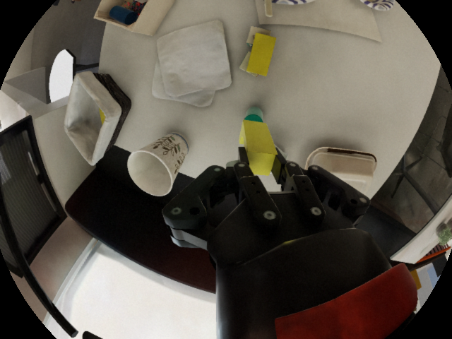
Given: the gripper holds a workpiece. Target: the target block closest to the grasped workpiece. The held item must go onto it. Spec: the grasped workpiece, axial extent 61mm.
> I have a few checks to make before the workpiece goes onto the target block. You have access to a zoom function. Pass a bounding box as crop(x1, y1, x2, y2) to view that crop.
crop(200, 90, 300, 190)
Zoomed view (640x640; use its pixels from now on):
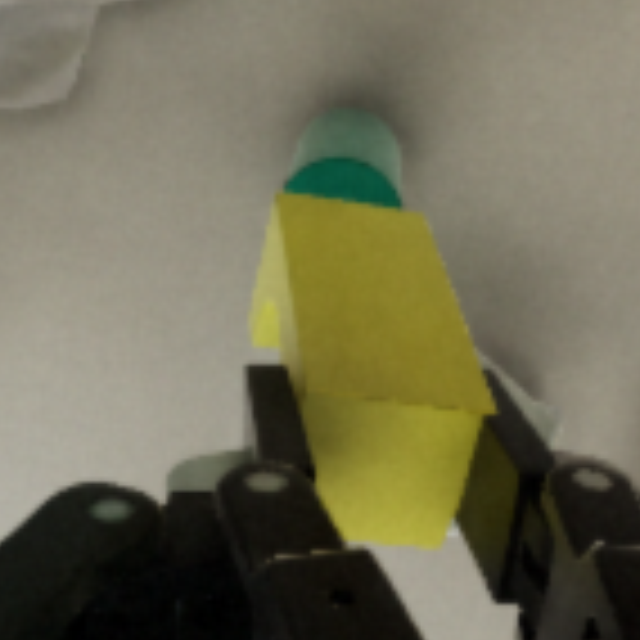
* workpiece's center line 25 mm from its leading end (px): (350, 339)
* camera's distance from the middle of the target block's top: 23.7 cm
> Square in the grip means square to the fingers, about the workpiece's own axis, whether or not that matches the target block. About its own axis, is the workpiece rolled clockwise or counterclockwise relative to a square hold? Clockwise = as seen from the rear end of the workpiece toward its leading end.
clockwise
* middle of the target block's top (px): (339, 219)
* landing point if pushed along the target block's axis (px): (340, 220)
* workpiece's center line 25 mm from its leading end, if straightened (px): (328, 312)
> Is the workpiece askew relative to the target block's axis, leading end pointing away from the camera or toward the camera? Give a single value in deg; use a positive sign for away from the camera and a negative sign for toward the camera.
-11
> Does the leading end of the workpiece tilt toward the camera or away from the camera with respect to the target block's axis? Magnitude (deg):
11° toward
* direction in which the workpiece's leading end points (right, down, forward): [0.01, -0.70, 0.71]
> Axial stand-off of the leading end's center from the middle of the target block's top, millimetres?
Unclear from this far: probably 10 to 34 mm. A closer look would help.
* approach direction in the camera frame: [0.18, -0.54, 0.82]
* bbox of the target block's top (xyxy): [276, 157, 403, 278]
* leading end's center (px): (334, 265)
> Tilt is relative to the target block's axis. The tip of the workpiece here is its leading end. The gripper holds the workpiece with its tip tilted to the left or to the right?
The tip is tilted to the left.
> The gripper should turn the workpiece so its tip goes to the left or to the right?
So the tip goes to the right.
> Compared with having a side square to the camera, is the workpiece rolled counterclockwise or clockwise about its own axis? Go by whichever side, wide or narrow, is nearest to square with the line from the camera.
clockwise
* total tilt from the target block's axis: 15°
